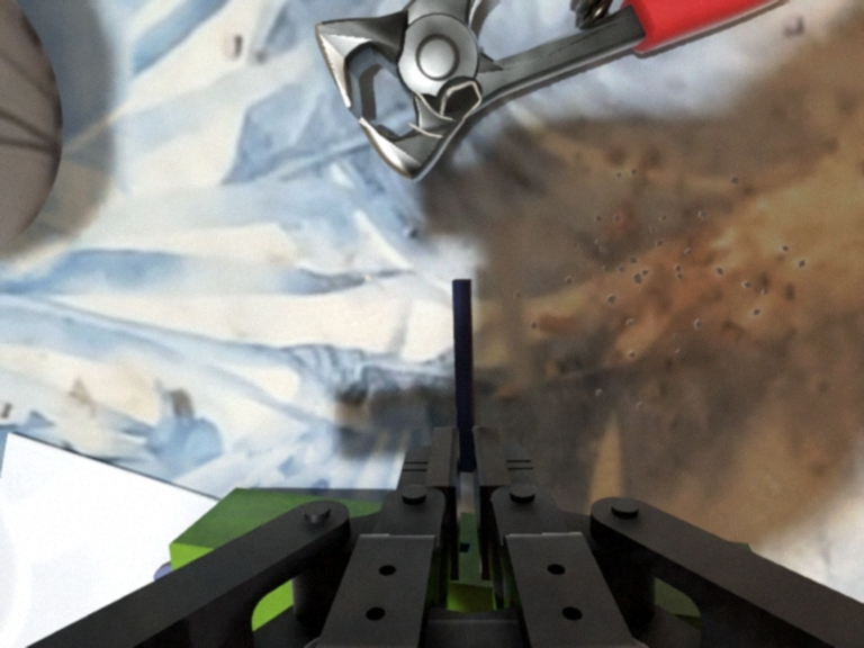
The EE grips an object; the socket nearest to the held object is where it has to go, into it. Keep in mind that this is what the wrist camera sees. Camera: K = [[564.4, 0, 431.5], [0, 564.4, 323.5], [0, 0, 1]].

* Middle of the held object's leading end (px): (466, 469)
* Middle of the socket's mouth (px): (460, 547)
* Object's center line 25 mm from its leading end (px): (464, 381)
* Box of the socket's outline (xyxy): [449, 541, 470, 553]
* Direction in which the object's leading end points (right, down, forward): [0.04, 0.98, 0.20]
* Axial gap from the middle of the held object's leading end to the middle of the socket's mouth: 25.3 mm
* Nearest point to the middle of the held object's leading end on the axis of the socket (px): (458, 465)
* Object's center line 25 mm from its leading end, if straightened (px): (465, 382)
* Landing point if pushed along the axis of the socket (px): (467, 552)
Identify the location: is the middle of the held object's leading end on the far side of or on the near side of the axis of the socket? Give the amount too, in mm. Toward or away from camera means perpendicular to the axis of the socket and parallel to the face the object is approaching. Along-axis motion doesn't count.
2.6 mm to the near side
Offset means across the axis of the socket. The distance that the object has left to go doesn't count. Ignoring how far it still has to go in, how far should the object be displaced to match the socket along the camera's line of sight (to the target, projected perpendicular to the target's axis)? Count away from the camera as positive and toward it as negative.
+2.6 mm
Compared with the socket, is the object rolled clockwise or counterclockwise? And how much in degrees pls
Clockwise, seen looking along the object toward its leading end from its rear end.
Can't tell exactly from this view: somewhere between 22.0 degrees clockwise and 7.0 degrees counterclockwise. A closer look or another angle would help.
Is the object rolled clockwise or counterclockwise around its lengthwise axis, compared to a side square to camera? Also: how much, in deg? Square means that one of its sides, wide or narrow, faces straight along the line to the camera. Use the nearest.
Can't tell exactly from this view: somewhere between 31.0 degrees clockwise and 2.0 degrees clockwise. A closer look or another angle would help.
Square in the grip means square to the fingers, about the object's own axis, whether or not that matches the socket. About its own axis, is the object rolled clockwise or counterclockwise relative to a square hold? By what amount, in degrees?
Can't tell exactly from this view: probably between 33.0 degrees clockwise and 4.0 degrees clockwise. A closer look or another angle would help.
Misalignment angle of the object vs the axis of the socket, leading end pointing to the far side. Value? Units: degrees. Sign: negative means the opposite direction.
-0.6
